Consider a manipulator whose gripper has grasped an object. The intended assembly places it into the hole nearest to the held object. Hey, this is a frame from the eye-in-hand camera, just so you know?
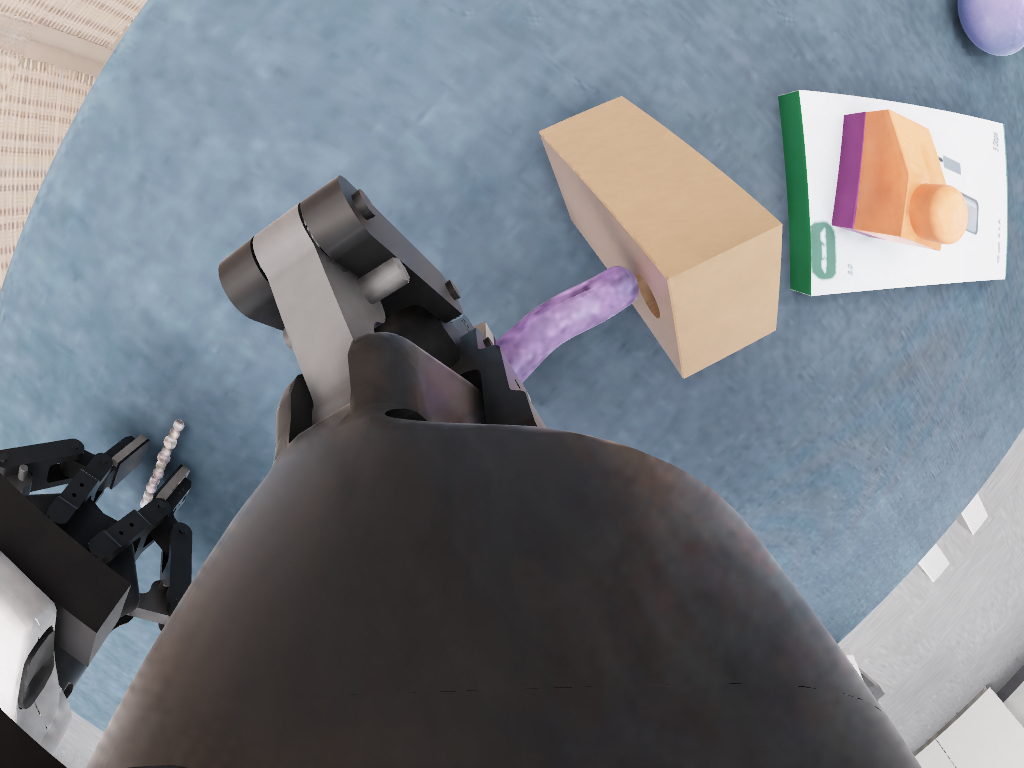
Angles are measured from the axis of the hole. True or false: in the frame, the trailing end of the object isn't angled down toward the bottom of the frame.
False
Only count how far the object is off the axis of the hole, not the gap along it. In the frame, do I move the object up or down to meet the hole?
down
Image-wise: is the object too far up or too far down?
Too far up
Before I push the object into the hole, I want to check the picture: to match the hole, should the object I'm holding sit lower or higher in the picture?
lower
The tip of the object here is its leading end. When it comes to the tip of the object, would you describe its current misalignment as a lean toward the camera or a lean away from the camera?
Away
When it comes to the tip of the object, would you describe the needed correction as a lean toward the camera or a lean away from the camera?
Toward
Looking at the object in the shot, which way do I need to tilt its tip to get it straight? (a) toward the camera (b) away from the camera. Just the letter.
a
